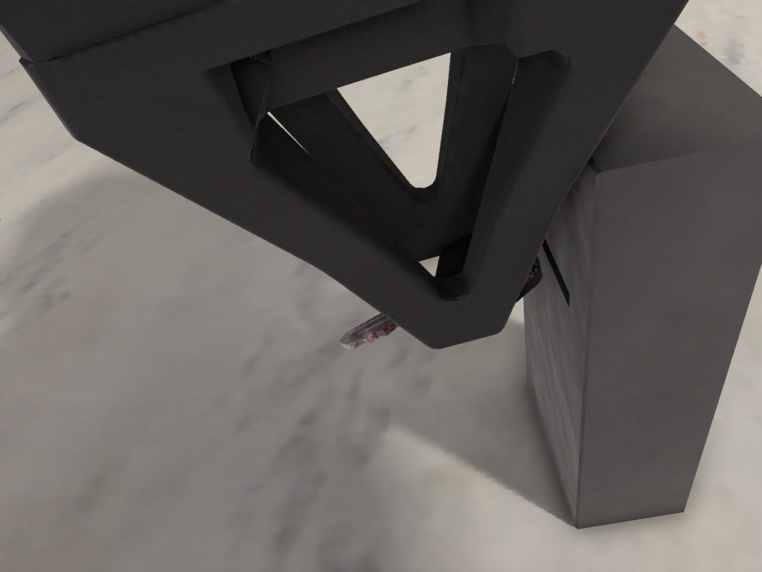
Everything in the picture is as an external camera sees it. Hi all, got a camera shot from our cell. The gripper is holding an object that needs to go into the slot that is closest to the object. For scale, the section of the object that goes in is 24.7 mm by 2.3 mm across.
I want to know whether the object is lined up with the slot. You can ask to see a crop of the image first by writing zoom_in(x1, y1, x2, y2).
zoom_in(280, 30, 680, 430)
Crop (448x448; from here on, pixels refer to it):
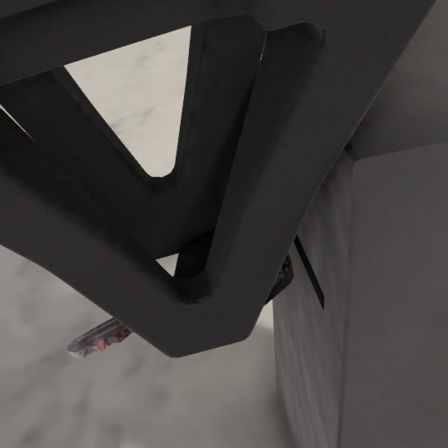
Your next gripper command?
Tilt the object's tail end 16° toward the top of the picture and 14° to the near side, pivoting on its leading end. Move the object 2 mm toward the bottom of the picture and 2 mm to the near side. Then guide it straight in.
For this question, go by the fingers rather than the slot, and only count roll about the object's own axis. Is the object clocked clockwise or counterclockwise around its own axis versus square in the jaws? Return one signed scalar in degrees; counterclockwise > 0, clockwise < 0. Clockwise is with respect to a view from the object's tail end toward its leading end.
-1
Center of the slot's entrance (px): (301, 251)
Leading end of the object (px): (283, 242)
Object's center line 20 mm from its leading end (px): (184, 293)
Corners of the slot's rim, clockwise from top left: (281, 200), (324, 295), (323, 311), (282, 215)
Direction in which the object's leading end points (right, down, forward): [0.84, -0.45, -0.30]
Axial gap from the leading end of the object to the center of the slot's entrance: 2 mm
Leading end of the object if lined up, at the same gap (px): (287, 254)
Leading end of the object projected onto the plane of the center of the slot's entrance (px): (297, 240)
